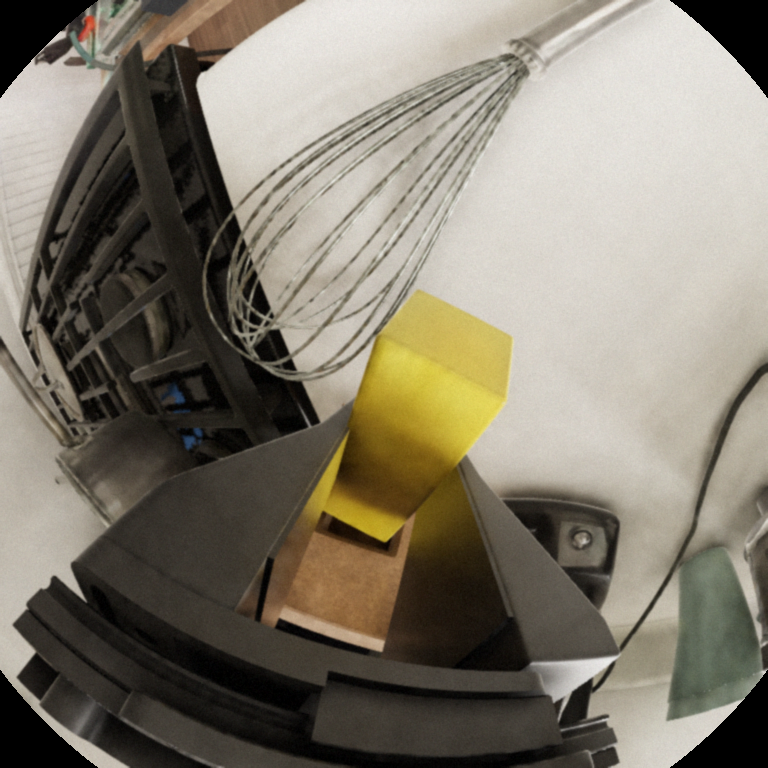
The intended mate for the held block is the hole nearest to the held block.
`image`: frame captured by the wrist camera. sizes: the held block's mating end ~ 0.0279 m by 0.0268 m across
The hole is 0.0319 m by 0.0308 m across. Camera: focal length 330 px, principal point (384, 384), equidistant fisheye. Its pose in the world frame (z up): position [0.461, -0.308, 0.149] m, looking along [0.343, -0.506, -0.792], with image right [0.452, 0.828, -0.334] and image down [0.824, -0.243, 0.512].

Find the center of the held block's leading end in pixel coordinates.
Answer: (366, 500)
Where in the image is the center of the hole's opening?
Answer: (365, 512)
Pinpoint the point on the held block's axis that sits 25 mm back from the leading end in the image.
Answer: (384, 469)
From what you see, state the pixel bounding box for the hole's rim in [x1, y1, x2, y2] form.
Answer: [319, 476, 406, 552]
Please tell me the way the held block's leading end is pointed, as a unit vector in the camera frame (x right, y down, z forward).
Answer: [-0.28, 0.68, 0.67]
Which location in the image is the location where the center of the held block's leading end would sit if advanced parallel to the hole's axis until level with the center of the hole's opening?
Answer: (360, 522)
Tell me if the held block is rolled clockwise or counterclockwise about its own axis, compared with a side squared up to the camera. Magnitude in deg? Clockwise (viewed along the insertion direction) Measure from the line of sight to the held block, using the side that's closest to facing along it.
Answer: 3° counterclockwise
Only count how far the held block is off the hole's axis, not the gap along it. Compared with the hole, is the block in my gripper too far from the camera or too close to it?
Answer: It's too close to the camera.
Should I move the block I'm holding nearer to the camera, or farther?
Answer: I should move it farther.
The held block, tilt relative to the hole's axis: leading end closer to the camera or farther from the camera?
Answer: Farther
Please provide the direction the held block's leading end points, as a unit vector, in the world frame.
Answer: [0.67, -0.74, -0.09]
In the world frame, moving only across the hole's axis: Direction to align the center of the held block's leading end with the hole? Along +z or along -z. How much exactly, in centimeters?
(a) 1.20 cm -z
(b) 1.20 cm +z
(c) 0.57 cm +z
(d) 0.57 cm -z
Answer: d
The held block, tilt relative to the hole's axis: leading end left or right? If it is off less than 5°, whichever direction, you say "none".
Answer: Left
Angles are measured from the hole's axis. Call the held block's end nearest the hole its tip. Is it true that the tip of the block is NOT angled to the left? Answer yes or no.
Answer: no
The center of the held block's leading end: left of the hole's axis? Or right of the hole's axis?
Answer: Left
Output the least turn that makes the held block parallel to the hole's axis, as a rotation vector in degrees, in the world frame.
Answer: [-3, -4, 8]
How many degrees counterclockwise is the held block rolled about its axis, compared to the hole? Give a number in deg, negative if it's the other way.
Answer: -6
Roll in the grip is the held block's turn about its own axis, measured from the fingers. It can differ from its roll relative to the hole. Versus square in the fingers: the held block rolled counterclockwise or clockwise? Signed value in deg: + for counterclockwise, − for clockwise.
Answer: -10
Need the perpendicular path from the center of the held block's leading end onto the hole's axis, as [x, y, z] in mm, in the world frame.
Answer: [0.1, 0.2, -5.7]
